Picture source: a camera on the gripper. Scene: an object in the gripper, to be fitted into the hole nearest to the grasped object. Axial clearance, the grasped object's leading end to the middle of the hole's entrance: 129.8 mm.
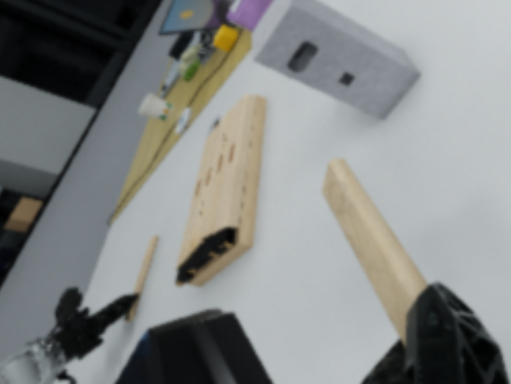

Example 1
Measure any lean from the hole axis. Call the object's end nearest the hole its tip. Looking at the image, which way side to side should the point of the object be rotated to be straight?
Right
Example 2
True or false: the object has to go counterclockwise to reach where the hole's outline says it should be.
False.
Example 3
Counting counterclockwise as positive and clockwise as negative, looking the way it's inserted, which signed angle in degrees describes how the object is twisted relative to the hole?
20.7°
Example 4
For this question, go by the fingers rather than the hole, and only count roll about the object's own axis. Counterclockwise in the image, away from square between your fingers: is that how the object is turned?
Yes
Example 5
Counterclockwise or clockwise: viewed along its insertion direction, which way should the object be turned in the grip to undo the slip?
It should be turned clockwise in the grip.
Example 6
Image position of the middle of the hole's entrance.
(302, 57)
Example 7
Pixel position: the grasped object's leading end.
(332, 175)
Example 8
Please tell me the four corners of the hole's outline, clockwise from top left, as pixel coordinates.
(304, 39), (320, 47), (300, 74), (284, 67)
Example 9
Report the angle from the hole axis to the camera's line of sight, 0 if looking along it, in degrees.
31.3
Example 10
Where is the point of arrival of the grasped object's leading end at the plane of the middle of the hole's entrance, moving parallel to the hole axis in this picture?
(302, 57)
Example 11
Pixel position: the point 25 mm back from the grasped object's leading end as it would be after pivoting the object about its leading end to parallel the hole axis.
(342, 212)
